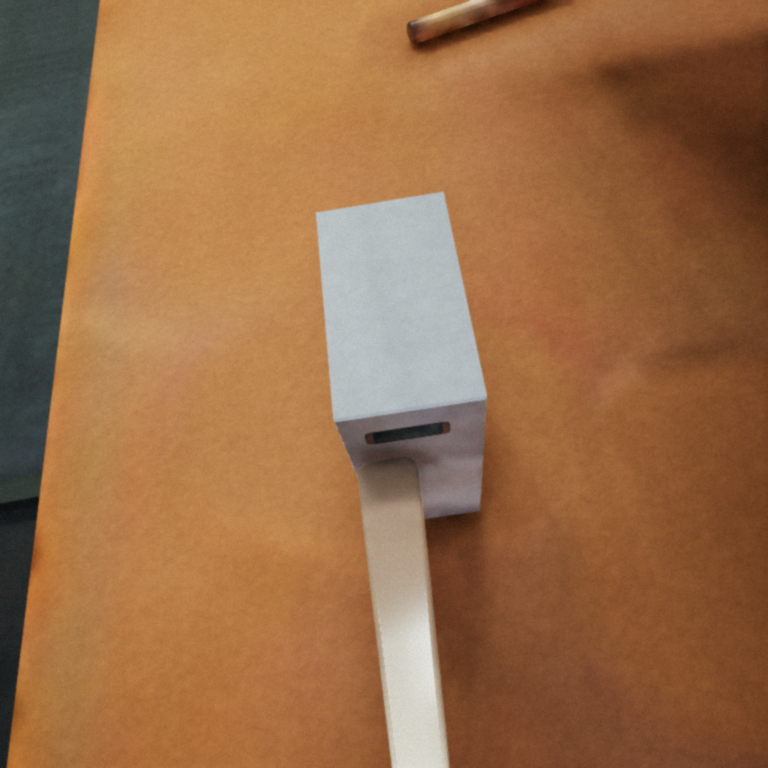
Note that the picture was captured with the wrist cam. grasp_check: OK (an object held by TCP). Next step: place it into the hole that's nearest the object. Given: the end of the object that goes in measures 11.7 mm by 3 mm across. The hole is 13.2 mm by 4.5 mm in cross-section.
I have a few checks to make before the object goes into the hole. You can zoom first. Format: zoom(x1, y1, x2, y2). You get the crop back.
zoom(230, 370, 550, 690)
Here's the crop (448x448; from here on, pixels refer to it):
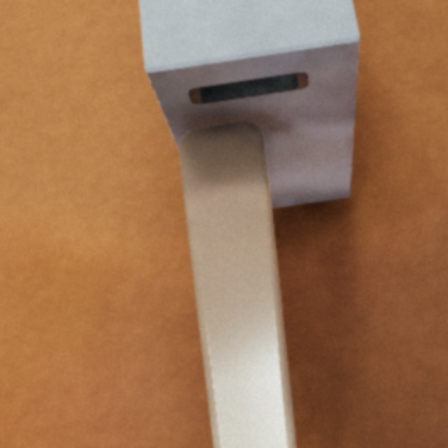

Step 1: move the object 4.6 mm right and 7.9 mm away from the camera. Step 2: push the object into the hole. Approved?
Not yet. That move goes the wrong way. Tilt the object's tail end 21° away from the camera, pivoting on its leading end. Move the object 4.6 mm right and 7.9 mm towards the camera. Then guide it straight in.
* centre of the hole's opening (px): (248, 88)
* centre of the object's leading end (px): (219, 129)
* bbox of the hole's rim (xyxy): [197, 74, 299, 102]
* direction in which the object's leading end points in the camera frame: [-0.08, -0.64, 0.77]
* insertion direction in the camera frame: [-0.11, -0.87, 0.48]
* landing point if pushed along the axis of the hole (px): (218, 116)
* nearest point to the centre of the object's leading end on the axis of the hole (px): (250, 102)
